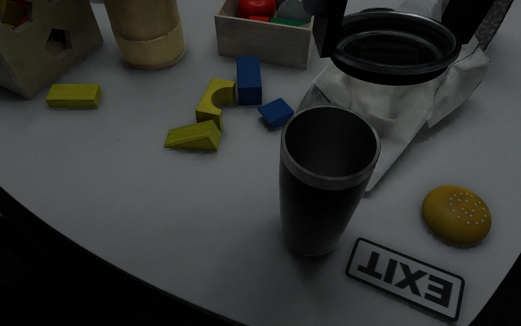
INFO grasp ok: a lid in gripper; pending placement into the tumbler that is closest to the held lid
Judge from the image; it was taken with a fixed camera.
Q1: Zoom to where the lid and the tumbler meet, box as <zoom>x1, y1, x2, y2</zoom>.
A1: <zoom>241, 0, 521, 280</zoom>
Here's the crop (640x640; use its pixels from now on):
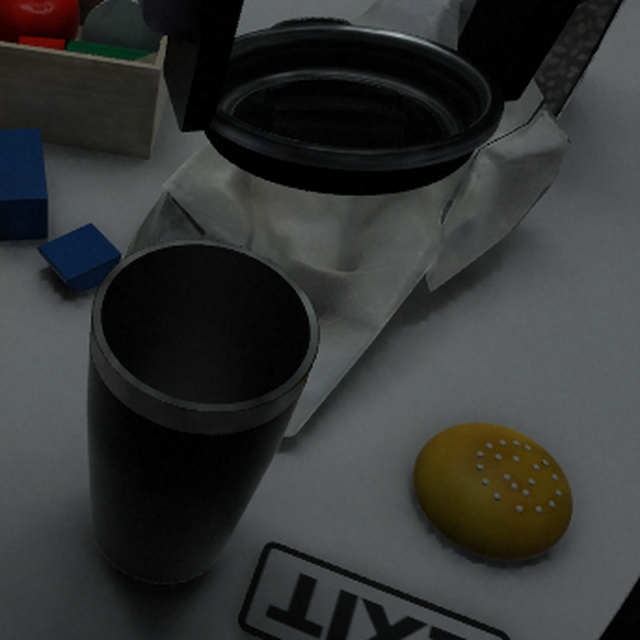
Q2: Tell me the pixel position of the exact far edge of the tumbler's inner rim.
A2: (226, 247)
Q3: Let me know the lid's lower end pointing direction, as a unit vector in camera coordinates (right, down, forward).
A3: [0.04, 0.74, 0.67]
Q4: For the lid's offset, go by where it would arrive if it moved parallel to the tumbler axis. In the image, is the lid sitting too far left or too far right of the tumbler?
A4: Right
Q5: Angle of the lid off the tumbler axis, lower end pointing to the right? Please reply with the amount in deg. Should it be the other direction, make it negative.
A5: 6
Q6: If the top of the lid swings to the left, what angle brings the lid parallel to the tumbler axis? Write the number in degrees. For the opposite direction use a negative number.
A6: -6
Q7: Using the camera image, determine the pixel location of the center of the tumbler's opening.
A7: (204, 318)
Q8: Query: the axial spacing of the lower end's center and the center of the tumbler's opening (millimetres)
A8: 74.6
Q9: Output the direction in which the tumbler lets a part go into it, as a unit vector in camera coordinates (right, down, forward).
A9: [0.00, 0.60, 0.80]
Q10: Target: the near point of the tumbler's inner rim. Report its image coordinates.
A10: (180, 399)
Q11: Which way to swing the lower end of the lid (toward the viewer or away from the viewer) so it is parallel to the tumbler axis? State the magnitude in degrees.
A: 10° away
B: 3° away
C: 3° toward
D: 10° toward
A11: A
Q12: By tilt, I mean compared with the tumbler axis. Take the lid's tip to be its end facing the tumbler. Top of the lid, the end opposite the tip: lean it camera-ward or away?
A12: Camera-ward
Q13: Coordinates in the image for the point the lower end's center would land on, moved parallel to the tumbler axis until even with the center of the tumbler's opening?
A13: (270, 325)
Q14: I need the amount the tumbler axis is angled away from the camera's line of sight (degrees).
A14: 41
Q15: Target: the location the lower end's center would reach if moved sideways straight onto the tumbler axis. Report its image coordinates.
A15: (249, 121)
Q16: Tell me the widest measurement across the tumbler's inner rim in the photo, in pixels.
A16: 210
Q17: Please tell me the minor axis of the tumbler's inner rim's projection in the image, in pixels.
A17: 157
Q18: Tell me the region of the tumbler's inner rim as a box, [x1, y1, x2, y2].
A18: [101, 245, 310, 403]
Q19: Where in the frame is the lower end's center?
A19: (333, 128)
